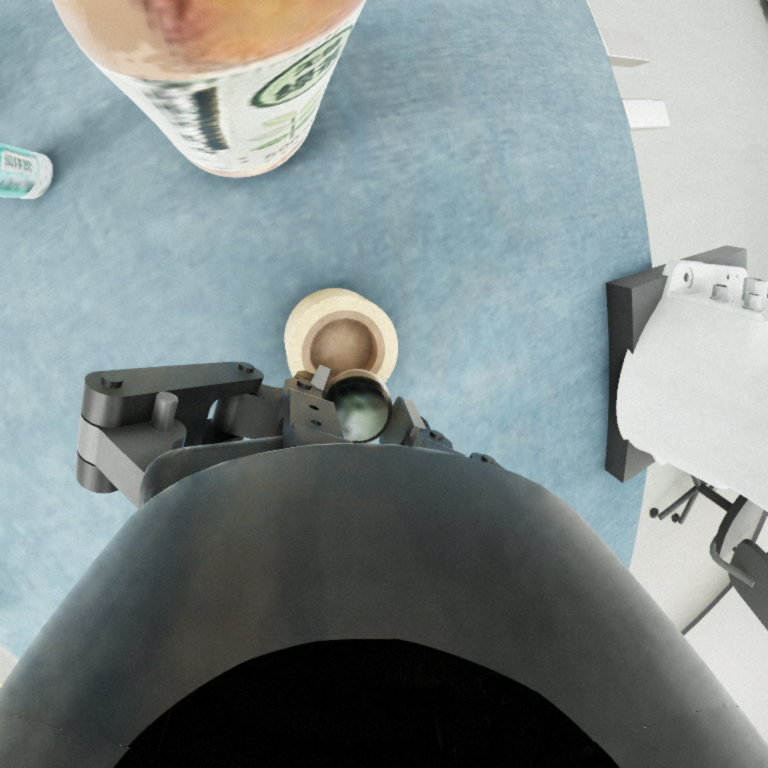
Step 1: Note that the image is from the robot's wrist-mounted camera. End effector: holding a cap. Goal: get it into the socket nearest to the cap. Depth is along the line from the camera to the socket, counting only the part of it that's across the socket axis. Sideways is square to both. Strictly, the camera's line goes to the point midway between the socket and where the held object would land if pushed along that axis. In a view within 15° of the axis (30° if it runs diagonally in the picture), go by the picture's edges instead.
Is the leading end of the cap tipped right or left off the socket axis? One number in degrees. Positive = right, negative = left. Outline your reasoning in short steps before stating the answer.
Leading end at (356, 401)
10 mm back along its center line: (357, 409)
If it were straight, that would be at (361, 411)
The difference has a component of 3.3 px left
At about 2.38 px/mm, that's 3.3 / 2.38 = 1.4 mm
Its back end leans asin(1.4 / 10) = 8° that way, so its leading end points right
Answer: 8
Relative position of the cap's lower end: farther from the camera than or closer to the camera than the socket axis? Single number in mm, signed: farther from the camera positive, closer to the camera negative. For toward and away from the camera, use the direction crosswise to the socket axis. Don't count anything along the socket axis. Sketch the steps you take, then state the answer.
Leading end at (356, 401), socket at (344, 352)
Gap along the axis ≈ 15.4 mm
Pushed straight in, it lands at (349, 389)
Its miss has a component of 34.8 px farther from the camera
Scale that way ≈ 1.99 px/mm
Offset = 34.8 / 1.99 = 17.5 mm
Answer: 17.5
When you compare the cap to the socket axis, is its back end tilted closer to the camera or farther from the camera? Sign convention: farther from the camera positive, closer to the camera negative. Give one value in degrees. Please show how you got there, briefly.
Leading end at (356, 401)
10 mm back along its center line: (357, 409)
If it were straight, that would be at (361, 411)
The difference has a component of 3.6 px closer to the camera
At about 2.12 px/mm, that's 3.6 / 2.12 = 1.7 mm
Its back end leans asin(1.7 / 10) = 10° that way, so its leading end points farther from the camera
Answer: -10
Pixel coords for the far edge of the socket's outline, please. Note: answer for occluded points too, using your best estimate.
(360, 379)
